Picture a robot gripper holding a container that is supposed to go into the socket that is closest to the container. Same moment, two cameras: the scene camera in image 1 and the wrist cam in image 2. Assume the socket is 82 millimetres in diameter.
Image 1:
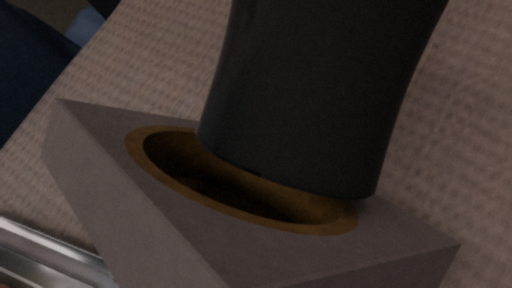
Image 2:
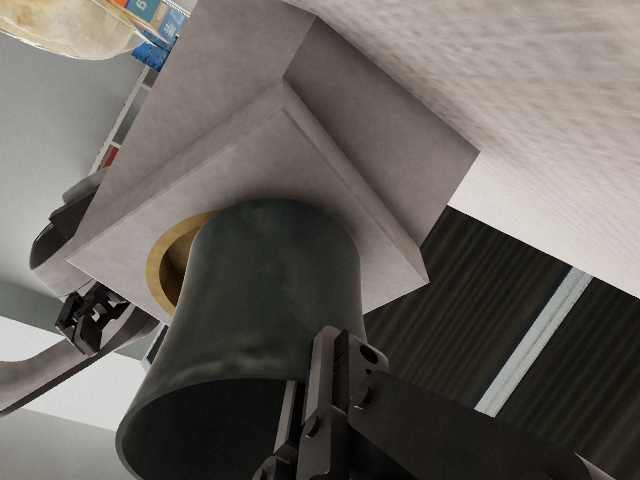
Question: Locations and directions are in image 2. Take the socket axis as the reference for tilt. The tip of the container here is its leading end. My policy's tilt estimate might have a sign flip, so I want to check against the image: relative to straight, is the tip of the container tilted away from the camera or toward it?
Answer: The tip is tilted away from the camera.

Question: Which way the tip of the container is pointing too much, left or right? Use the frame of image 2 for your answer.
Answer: It points too much to the right.

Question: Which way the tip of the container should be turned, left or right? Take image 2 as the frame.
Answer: It should be turned to the left.

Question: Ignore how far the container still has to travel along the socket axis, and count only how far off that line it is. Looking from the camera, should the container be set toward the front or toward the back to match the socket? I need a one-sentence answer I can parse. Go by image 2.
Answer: It should be set toward the back.

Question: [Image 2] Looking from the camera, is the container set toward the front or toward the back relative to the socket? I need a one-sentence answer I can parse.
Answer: It is set toward the front.
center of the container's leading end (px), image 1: [283, 162]
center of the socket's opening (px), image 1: [245, 170]
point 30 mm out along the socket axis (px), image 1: [271, 99]
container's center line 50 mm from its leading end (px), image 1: [320, 51]
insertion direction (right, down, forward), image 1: [-0.34, 0.92, 0.22]
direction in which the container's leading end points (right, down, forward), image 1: [-0.30, 0.94, 0.18]
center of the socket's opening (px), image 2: [242, 281]
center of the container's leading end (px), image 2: [275, 264]
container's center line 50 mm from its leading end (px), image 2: [270, 348]
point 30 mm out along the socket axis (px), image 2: [239, 329]
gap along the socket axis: 4.0 mm
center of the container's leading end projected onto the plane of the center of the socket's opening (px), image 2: [275, 258]
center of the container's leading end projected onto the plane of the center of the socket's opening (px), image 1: [280, 170]
